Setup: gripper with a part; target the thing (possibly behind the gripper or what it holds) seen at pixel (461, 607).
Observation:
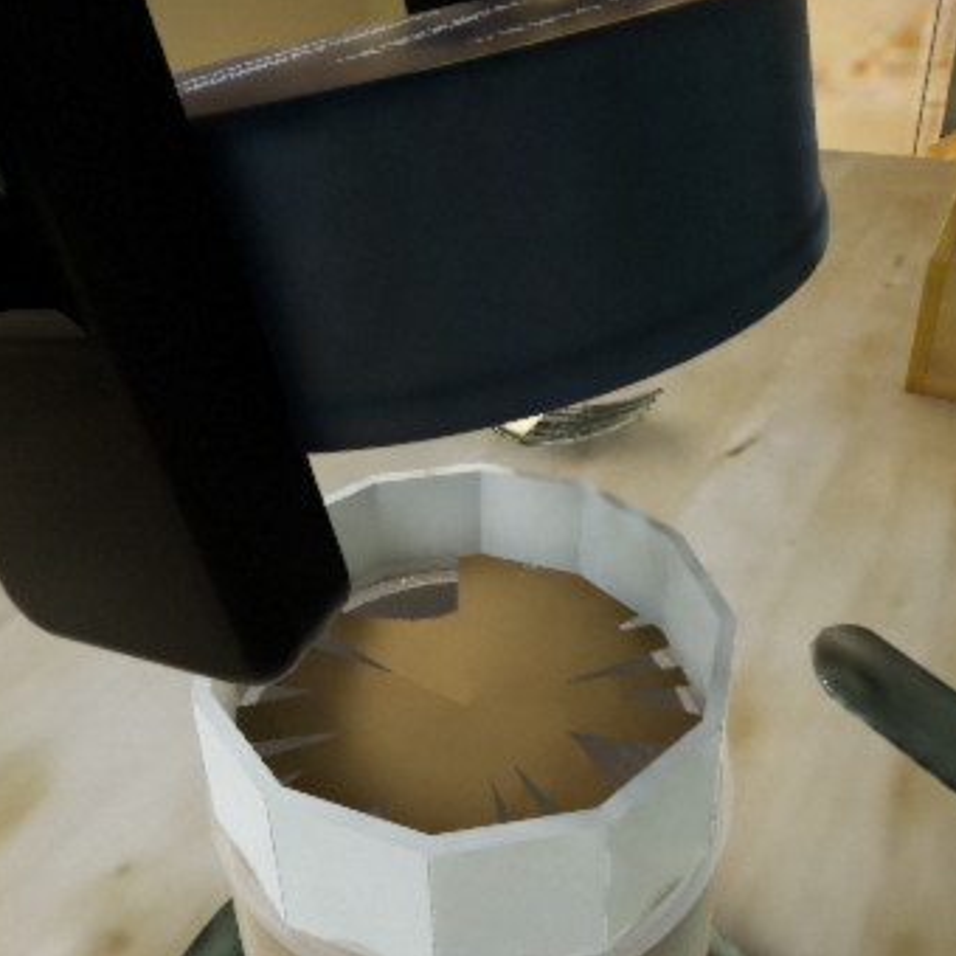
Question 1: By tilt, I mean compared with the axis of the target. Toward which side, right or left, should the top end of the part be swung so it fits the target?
right

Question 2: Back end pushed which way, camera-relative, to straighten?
Toward the camera.

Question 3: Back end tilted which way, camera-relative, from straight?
Away from the camera.

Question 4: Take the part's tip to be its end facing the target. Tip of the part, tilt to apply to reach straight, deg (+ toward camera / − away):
-2°
